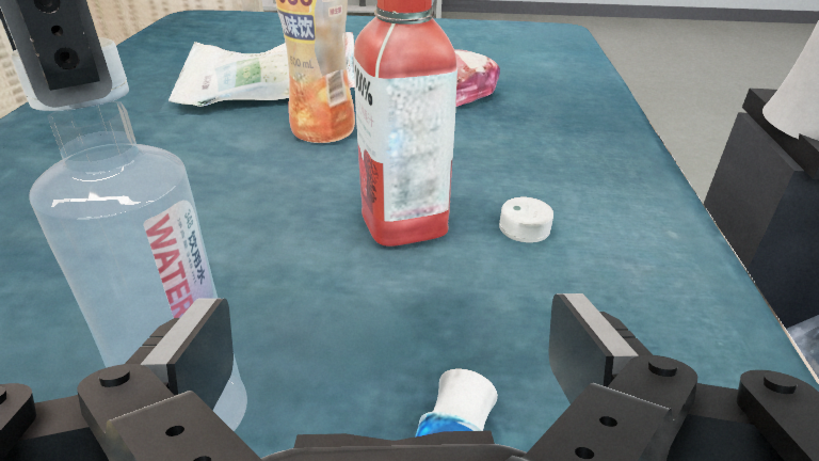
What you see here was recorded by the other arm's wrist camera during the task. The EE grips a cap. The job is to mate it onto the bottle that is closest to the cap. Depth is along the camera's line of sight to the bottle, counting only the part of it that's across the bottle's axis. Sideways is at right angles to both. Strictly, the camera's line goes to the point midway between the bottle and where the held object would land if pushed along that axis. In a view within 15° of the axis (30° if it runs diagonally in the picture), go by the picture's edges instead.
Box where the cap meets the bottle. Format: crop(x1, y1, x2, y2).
crop(0, 30, 180, 210)
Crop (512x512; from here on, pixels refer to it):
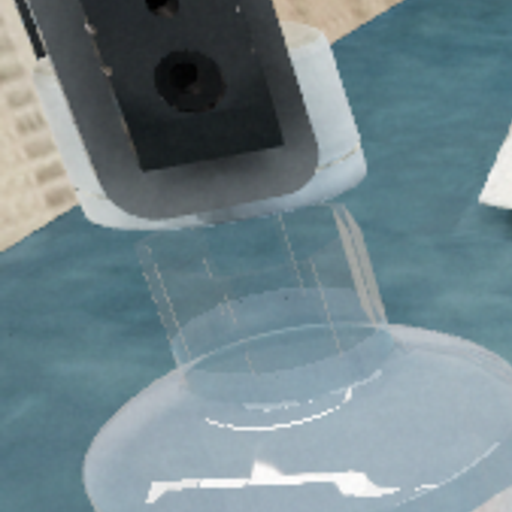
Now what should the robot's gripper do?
Swing the cap's tail end 7° toward the viewer, pivoting on its bottom. Then guide it straight on.
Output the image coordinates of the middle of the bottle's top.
(248, 236)
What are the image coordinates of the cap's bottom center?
(230, 191)
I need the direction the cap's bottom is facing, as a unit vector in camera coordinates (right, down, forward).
[0.04, 0.87, 0.49]
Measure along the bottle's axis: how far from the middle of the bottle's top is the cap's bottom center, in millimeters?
5.9 mm
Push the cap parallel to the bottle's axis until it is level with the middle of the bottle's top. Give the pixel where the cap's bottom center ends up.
(245, 236)
